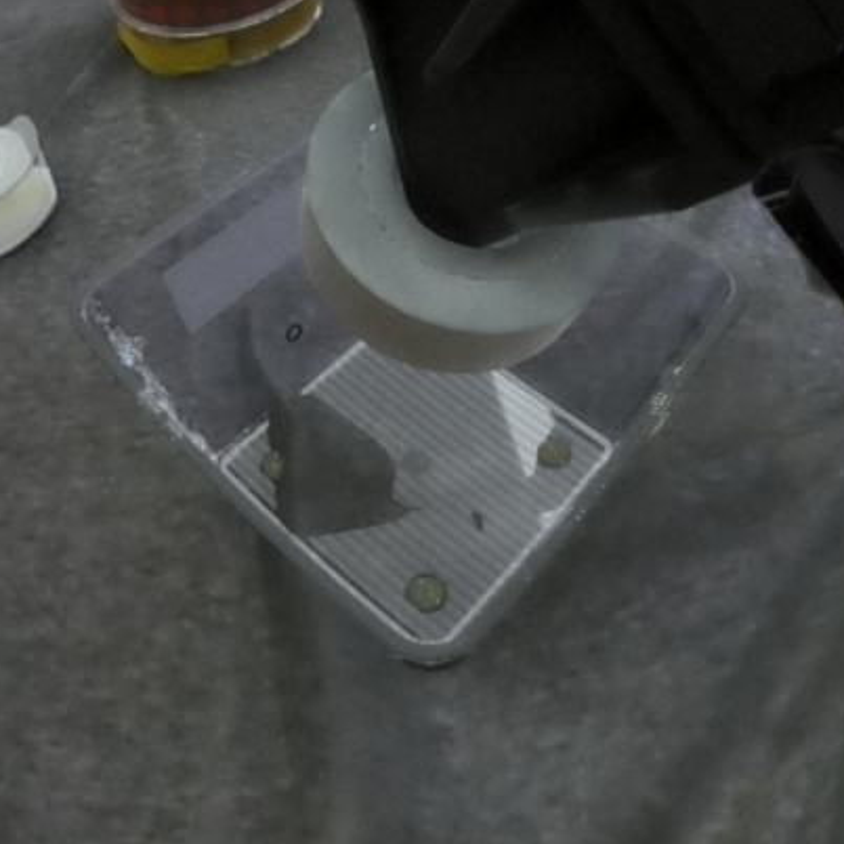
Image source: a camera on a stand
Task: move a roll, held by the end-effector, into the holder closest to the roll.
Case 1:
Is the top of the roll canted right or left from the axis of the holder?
Right

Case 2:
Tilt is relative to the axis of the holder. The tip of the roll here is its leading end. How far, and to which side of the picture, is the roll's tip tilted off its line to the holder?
12° to the left

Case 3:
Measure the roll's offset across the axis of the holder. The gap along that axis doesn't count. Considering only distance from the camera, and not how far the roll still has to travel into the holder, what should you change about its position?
Move it closer to the camera

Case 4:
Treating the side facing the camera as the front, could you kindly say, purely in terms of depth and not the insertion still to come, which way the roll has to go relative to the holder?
Toward the front

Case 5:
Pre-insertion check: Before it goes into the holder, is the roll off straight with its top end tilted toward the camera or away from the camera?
Its top end is tilted 12° toward the camera.

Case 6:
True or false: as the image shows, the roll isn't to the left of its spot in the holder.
True

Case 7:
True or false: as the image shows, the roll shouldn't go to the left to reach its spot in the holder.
False
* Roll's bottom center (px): x=448, y=233
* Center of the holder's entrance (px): x=409, y=294
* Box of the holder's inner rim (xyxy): [67, 76, 748, 665]
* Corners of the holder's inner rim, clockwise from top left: x=67, y=300, x=400, y=76, x=748, y=274, x=437, y=665
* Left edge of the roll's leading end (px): x=299, y=216
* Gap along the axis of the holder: 10.8 mm
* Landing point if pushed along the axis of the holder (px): x=447, y=272
